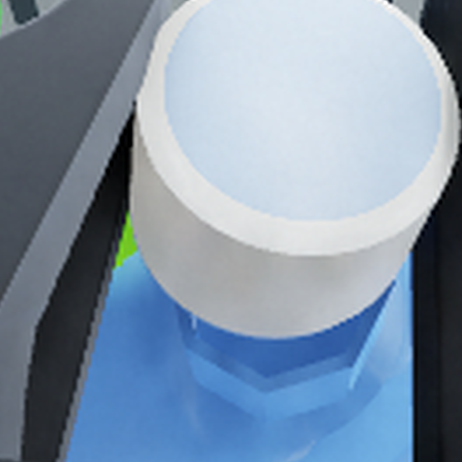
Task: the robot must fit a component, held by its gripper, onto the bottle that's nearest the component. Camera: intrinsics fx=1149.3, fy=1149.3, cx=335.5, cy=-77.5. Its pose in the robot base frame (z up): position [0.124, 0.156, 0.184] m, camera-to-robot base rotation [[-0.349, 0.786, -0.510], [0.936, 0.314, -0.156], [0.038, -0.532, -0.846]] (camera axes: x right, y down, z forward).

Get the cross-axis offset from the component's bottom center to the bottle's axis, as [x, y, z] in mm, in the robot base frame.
[5.3, 2.9, 0.0]
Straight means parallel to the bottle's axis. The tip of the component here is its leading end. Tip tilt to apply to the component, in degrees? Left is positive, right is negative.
-8°
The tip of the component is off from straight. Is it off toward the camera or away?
toward
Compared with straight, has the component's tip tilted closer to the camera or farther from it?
Closer to the camera.
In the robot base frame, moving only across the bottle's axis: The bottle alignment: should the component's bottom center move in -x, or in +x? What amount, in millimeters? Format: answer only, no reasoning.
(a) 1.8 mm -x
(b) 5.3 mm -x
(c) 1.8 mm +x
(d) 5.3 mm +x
d
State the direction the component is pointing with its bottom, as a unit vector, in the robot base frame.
[0.18, -0.08, -0.98]
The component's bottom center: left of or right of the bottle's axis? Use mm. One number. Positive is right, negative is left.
-0.6
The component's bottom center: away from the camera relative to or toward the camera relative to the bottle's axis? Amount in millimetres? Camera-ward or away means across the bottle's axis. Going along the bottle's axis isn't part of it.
Away, 6.0 mm
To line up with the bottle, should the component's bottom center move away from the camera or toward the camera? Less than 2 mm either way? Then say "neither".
Toward
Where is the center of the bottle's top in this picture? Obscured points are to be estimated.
(279, 271)
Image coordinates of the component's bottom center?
(272, 199)
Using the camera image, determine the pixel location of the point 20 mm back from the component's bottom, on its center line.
(302, 99)
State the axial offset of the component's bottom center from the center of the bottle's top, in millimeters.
5.2 mm
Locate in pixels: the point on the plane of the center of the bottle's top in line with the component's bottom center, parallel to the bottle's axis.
(273, 215)
